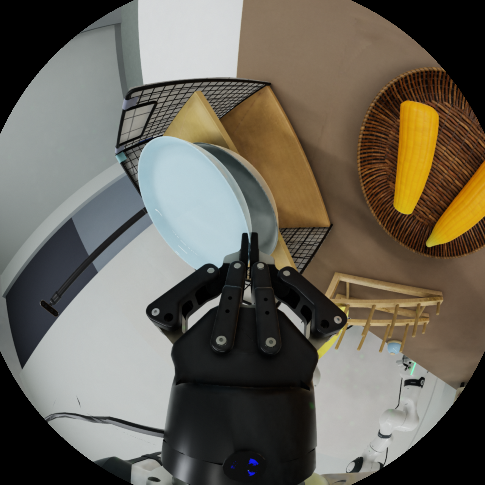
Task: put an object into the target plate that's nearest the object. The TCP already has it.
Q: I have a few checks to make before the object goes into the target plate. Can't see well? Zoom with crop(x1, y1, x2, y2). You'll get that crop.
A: crop(60, 30, 350, 320)
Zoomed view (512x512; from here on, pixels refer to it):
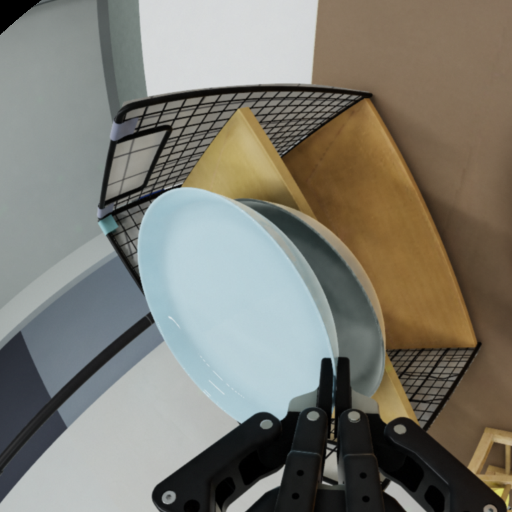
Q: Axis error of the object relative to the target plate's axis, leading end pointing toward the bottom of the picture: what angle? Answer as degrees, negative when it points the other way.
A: 3
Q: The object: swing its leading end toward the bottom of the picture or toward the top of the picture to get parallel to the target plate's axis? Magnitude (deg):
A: 3° up
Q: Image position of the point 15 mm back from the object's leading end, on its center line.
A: (222, 325)
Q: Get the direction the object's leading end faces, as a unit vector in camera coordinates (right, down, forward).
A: [0.56, -0.57, 0.60]
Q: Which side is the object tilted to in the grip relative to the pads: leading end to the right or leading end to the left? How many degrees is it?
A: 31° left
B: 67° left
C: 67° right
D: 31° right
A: D
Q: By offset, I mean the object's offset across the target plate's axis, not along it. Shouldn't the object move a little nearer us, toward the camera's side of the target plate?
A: No
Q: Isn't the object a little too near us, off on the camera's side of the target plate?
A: Yes
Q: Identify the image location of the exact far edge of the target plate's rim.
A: (238, 342)
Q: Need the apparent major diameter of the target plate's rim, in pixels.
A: 240
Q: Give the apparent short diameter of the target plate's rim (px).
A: 130
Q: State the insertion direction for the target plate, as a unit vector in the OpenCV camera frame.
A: [0.60, -0.64, 0.48]
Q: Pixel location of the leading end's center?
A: (238, 314)
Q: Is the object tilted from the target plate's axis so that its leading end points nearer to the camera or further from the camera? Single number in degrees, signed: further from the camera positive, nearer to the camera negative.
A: 8
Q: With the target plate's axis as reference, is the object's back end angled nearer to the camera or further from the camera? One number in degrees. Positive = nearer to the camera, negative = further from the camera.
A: 8
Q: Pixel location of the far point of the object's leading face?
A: (202, 347)
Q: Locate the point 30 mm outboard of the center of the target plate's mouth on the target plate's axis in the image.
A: (246, 340)
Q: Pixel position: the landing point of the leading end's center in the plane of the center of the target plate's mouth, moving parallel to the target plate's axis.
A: (266, 293)
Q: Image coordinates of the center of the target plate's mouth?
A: (275, 316)
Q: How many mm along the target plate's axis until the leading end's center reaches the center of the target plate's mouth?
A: 27.5 mm
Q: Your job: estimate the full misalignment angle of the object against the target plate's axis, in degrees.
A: 8
